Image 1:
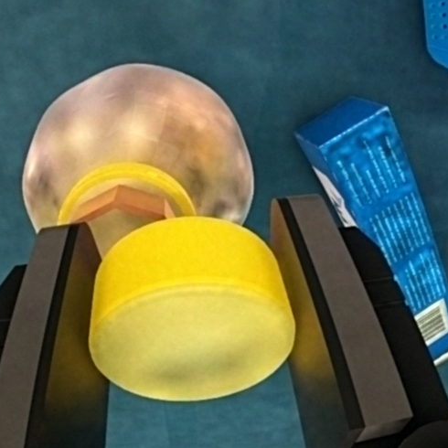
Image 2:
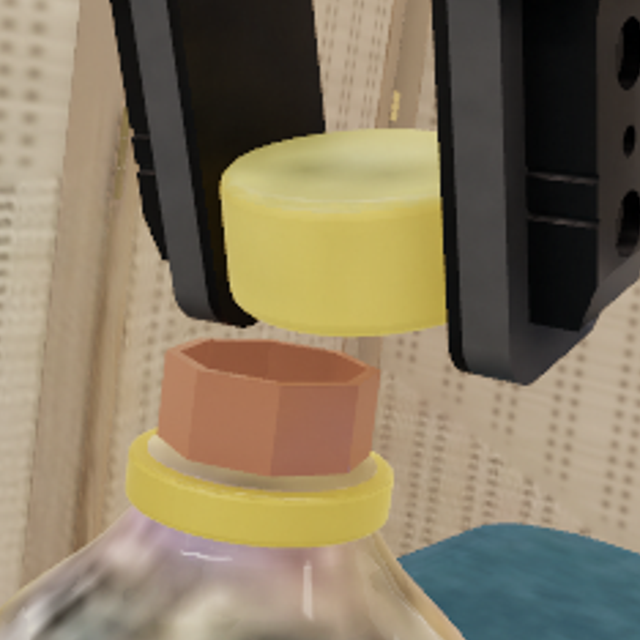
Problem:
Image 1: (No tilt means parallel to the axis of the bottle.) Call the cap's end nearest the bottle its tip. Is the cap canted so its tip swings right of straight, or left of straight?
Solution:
Left
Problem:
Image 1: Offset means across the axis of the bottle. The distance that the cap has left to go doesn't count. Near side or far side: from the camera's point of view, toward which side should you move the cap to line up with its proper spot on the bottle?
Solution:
Far side
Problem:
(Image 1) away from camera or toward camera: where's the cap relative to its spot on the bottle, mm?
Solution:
toward camera, 2 mm
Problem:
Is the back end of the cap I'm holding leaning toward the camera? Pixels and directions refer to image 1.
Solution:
No.
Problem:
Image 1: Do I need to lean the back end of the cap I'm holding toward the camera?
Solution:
Yes.
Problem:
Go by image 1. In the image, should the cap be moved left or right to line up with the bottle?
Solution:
Left
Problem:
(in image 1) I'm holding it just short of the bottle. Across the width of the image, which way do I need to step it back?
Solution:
To the left.
